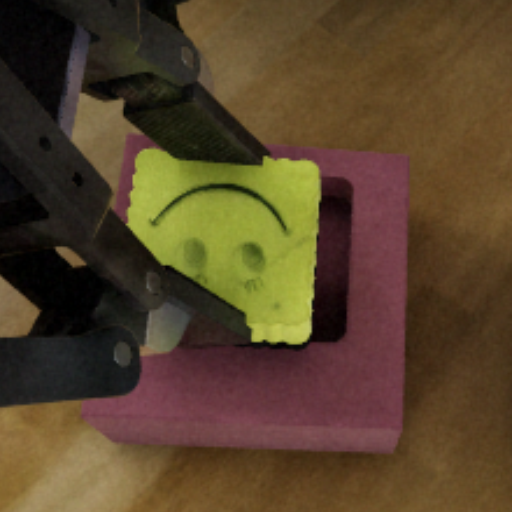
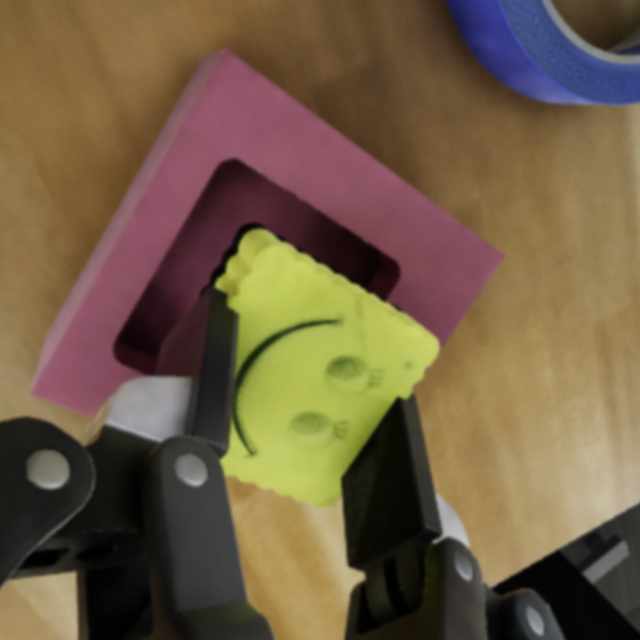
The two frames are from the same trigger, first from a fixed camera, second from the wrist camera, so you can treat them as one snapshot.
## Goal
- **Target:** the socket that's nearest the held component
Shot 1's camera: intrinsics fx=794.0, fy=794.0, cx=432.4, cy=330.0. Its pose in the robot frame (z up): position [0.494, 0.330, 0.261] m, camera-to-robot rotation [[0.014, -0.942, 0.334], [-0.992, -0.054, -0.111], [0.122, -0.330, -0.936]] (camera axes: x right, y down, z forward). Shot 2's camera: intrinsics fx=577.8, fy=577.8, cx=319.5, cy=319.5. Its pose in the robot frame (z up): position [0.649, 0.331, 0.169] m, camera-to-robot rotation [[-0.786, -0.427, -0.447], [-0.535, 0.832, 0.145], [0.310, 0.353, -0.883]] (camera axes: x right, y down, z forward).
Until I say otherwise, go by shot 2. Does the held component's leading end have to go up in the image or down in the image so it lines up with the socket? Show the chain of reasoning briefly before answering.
Leading end at (278, 352), socket at (264, 310)
Gap along the axis ≈ 4.5 mm
Pushed straight in, it lands at (274, 345)
Its miss has a component of 35.9 px down in the image
Scale that way ≈ 3.63 px/mm
Offset = 35.9 / 3.63 = 9.9 mm
So: up
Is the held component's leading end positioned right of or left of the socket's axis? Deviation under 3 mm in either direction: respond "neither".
neither
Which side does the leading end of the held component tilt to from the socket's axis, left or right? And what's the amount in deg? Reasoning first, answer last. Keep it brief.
Leading end at (278, 352)
20 mm back along its center line: (301, 389)
If it were straight, that would be at (300, 388)
The difference has a component of 0.5 px right
At about 4.4 px/mm, that's 0.5 / 4.4 = 0.1 mm
Its tail end leans asin(0.1 / 20) = 0° that way
So: 0 degrees
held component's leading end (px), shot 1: (230, 266)
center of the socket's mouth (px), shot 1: (257, 251)
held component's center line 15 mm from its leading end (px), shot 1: (223, 244)
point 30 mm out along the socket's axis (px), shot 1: (248, 204)
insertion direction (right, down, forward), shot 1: [-0.12, 0.33, 0.94]
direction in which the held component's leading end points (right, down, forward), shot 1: [-0.12, 0.32, 0.94]
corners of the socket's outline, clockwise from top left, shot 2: (226, 149), (407, 267), (295, 437), (104, 357)
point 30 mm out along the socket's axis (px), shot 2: (298, 359)
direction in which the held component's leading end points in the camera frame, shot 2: [-0.32, -0.36, 0.88]
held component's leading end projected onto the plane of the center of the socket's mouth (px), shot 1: (231, 272)
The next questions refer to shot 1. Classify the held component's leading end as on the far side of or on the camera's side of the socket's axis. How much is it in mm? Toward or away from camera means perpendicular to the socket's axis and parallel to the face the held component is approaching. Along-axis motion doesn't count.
4.8 mm to the camera's side
